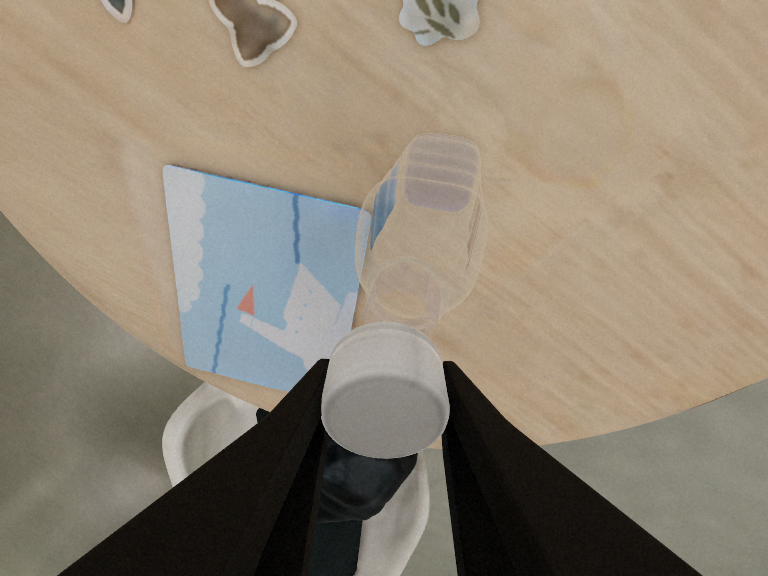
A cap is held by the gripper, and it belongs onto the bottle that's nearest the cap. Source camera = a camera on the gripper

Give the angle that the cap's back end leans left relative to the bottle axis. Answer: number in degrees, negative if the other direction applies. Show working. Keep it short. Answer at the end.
Leading end at (385, 361)
20 mm back along its center line: (384, 416)
If it were straight, that would be at (370, 414)
The difference has a component of 13.5 px right
At about 4.02 px/mm, that's 13.5 / 4.02 = 3.4 mm
Its back end leans asin(3.4 / 20) = 10° that way, so its leading end points left
Answer: -10
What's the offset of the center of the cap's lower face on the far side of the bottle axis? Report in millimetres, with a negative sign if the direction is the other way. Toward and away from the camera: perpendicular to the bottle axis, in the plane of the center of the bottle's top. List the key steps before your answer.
Leading end at (385, 361), bottle at (398, 319)
Gap along the axis ≈ 24.9 mm
Pushed straight on, it lands at (399, 314)
Its miss has a component of 4.7 px toward the camera
Scale that way ≈ 2.33 px/mm
Offset = 4.7 / 2.33 = 2.0 mm
Answer: -2.0
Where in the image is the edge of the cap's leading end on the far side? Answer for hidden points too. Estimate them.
(375, 398)
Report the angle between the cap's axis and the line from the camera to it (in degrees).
42°
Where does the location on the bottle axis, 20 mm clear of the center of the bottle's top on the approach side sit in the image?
(388, 356)
